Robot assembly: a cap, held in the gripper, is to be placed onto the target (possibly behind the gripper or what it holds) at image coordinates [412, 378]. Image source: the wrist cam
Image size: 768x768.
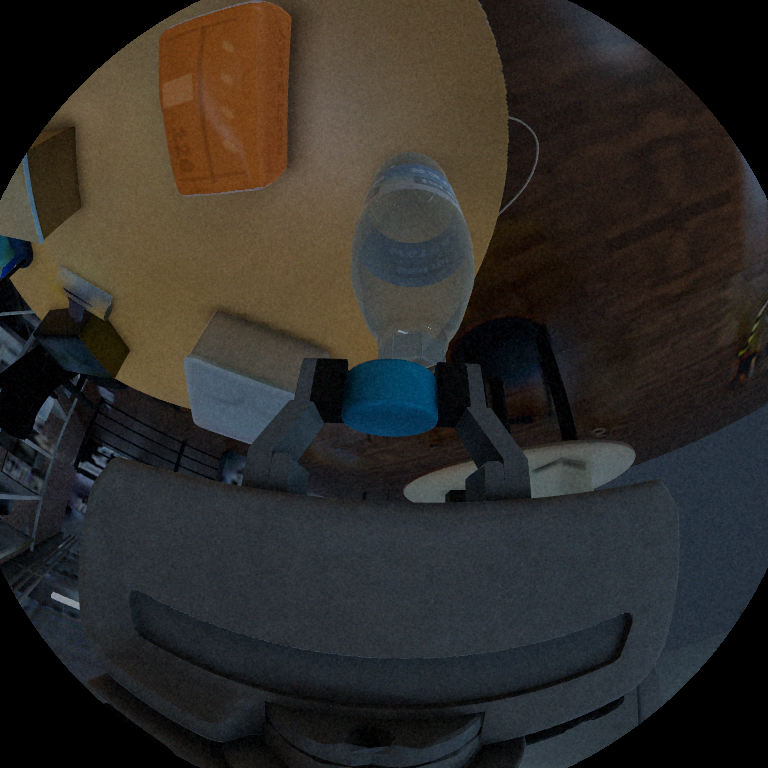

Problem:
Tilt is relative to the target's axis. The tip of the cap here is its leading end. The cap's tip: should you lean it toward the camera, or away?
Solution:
away

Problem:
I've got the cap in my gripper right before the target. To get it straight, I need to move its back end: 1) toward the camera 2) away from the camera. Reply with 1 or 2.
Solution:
1

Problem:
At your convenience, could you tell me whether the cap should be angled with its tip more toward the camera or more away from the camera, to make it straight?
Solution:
Away

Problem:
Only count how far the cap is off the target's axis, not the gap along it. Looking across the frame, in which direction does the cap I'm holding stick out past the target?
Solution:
To the left.

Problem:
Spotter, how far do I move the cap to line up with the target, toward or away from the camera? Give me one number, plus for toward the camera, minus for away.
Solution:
-2.3 mm

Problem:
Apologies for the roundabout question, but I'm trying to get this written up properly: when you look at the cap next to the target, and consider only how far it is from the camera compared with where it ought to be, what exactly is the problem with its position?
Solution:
It's too close to the camera
